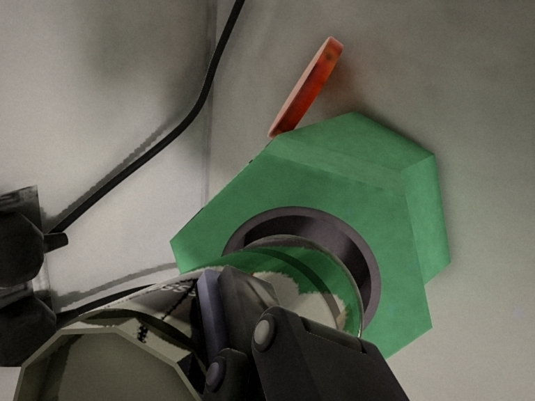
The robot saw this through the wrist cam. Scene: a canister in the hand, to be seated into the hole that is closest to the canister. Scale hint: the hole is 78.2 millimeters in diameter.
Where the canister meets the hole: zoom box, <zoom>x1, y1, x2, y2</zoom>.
<zoom>160, 81, 480, 401</zoom>
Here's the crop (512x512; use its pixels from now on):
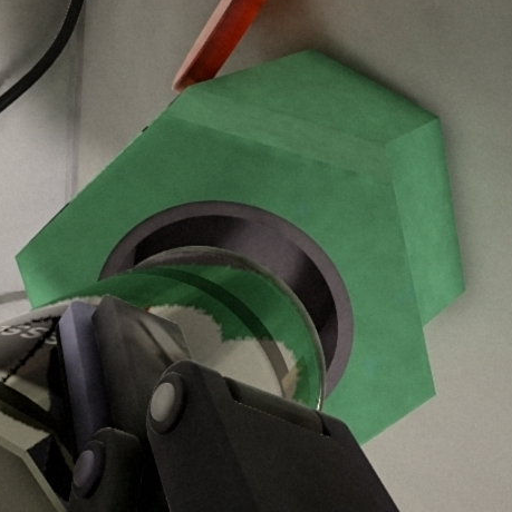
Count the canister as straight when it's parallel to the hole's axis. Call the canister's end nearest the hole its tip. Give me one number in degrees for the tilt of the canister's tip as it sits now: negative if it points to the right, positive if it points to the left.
-14°
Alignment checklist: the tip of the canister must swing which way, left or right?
left
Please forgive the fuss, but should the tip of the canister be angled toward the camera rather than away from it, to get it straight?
Yes
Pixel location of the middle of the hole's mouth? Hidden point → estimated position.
x=219, y=324
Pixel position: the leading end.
x=205, y=365
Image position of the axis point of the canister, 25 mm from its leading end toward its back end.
x=174, y=391
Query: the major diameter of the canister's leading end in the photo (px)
248
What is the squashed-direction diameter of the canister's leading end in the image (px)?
218
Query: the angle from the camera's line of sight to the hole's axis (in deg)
28
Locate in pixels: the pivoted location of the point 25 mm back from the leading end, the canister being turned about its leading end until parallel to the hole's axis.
x=192, y=410
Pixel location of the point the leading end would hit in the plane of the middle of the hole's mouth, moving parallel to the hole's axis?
x=217, y=325
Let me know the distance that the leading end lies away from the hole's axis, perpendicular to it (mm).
1
